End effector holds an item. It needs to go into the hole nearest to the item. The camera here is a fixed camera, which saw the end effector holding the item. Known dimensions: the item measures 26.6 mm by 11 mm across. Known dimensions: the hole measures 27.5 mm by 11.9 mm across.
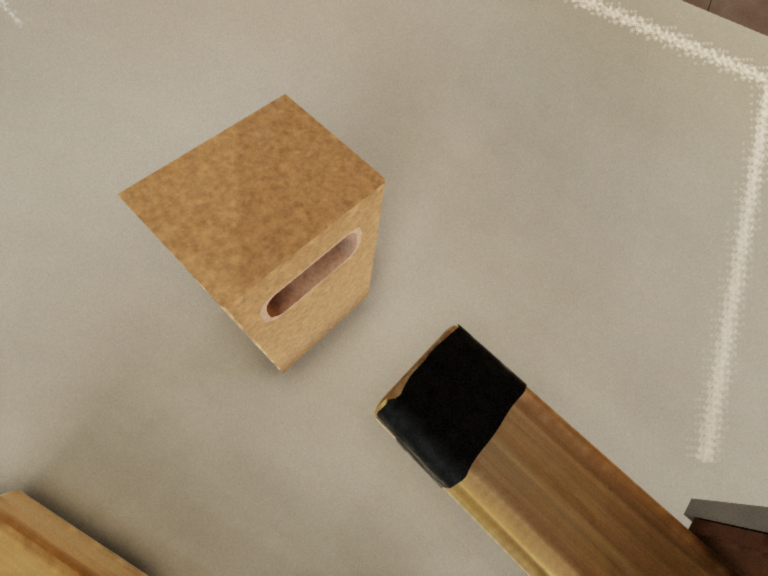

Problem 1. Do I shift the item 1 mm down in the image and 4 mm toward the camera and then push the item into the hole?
No. That move goes the wrong way. Twist the item 10° counterclockwise, as seen from its back end. Move the item 1 mm down in the image and 4 mm away from the camera. Then guide it straight in.
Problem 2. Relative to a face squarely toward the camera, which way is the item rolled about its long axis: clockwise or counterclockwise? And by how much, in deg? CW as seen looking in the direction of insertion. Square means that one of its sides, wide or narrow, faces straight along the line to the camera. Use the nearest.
25° clockwise
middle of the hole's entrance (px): (315, 275)
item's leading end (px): (414, 364)
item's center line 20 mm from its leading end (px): (489, 436)
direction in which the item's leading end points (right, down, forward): [-0.72, -0.66, 0.22]
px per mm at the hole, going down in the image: 4.3
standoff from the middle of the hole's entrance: 31 mm
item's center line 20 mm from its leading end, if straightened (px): (488, 436)
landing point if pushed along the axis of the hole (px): (313, 267)
